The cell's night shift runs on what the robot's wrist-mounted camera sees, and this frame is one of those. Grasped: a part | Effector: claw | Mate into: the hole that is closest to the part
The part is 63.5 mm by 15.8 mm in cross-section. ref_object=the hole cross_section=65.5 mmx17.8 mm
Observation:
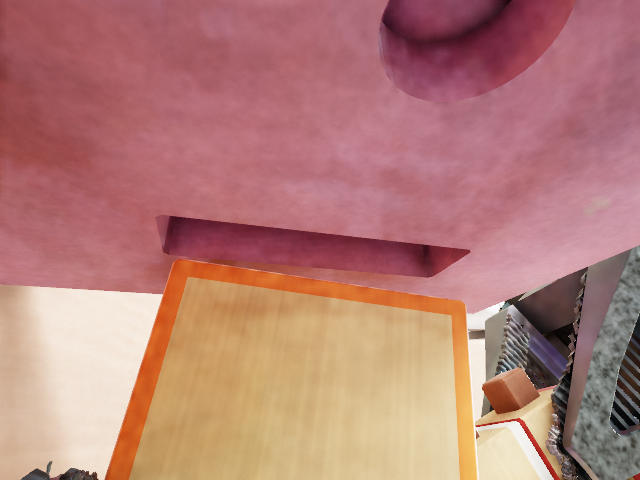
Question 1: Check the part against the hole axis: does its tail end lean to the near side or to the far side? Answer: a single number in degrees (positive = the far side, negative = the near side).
-0.8

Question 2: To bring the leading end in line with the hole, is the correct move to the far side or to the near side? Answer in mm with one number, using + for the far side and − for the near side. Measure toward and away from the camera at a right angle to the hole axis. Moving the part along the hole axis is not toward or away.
-8.2

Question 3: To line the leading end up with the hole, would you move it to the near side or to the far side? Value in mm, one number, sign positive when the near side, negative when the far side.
8.2

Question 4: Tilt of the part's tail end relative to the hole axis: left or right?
Left

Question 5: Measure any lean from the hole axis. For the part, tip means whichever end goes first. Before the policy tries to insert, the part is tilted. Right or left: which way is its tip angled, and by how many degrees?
Right, 7.5 degrees

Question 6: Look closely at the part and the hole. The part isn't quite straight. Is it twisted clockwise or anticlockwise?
anticlockwise

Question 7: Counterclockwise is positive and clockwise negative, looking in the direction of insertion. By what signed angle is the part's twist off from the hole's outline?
+8.6°
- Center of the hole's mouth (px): (320, 252)
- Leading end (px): (319, 290)
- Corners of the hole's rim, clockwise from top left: (154, 213), (473, 250), (430, 278), (163, 254)
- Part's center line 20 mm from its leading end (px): (309, 381)
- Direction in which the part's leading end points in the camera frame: [0.11, -0.88, 0.45]
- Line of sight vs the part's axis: 70.7 degrees
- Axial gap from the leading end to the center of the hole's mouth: 5.9 mm
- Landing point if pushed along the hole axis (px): (319, 266)
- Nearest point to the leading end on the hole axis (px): (320, 277)
